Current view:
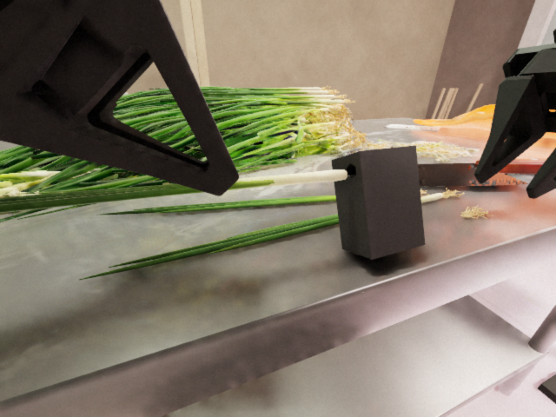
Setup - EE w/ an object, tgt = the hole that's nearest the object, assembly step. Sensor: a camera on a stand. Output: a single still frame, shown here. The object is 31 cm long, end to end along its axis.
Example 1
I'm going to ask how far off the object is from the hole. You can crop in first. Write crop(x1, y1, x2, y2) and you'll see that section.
crop(290, 130, 390, 230)
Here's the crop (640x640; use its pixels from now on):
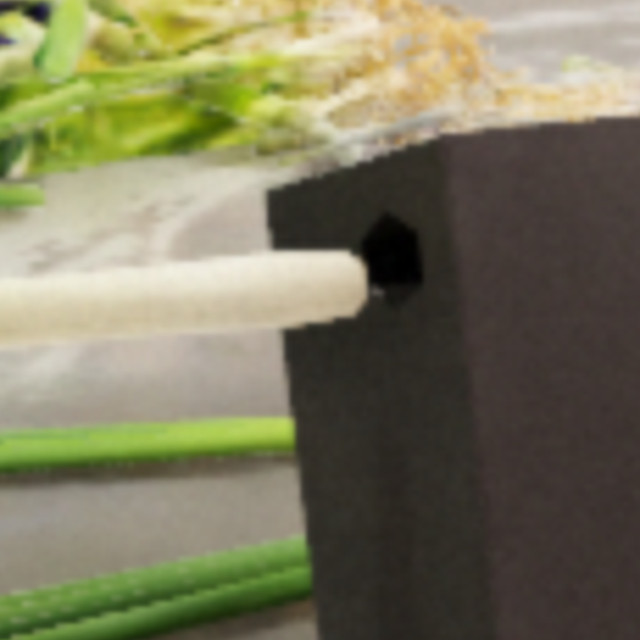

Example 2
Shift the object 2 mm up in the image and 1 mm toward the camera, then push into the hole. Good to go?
Not yet. Tilt the object's tail end 2° down in the image and 3° toward the camera, pivoting on its leading end. Then make that move, and push it straight in.
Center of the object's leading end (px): [362, 282]
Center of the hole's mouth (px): [391, 261]
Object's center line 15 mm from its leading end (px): [217, 295]
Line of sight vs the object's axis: 58°
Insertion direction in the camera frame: [0.94, -0.16, 0.31]
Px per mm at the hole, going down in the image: 10.8
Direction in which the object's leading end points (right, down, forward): [0.96, -0.12, 0.25]
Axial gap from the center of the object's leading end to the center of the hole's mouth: 2 mm
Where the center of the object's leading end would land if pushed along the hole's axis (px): [385, 279]
